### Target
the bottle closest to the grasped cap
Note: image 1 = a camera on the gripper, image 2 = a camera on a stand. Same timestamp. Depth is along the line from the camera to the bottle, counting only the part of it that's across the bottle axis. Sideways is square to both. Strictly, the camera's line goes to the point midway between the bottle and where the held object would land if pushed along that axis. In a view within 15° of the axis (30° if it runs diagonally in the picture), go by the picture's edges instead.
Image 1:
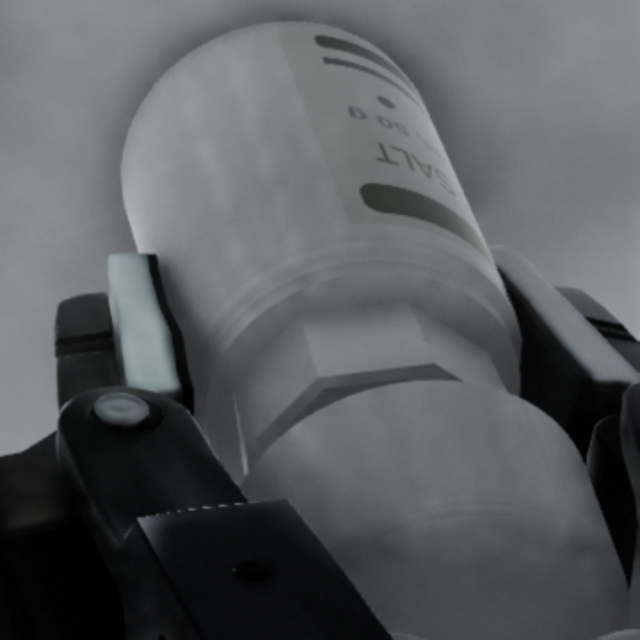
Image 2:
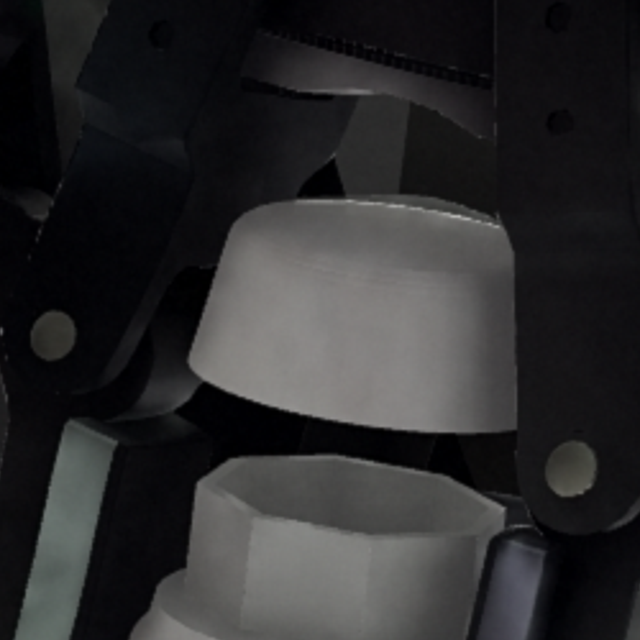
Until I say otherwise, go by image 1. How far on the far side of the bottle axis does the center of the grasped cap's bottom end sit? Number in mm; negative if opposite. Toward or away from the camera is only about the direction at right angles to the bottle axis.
-2

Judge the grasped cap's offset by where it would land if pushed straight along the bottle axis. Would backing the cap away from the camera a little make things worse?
No

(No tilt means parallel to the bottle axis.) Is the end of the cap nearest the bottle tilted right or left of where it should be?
left

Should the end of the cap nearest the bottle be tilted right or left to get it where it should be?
right

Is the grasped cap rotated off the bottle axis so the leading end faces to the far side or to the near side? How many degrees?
1° to the far side
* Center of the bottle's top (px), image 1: (384, 475)
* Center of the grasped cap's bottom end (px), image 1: (405, 530)
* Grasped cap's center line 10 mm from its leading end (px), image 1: (437, 613)
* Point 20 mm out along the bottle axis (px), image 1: (438, 635)
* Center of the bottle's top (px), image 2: (353, 495)
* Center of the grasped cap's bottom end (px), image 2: (371, 383)
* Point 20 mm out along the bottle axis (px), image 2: (380, 280)
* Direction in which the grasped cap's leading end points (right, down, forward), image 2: [-0.16, 0.97, 0.20]
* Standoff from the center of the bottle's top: 10 mm
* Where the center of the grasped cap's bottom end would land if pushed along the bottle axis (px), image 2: (358, 489)
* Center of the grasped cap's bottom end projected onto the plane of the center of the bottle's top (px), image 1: (380, 456)
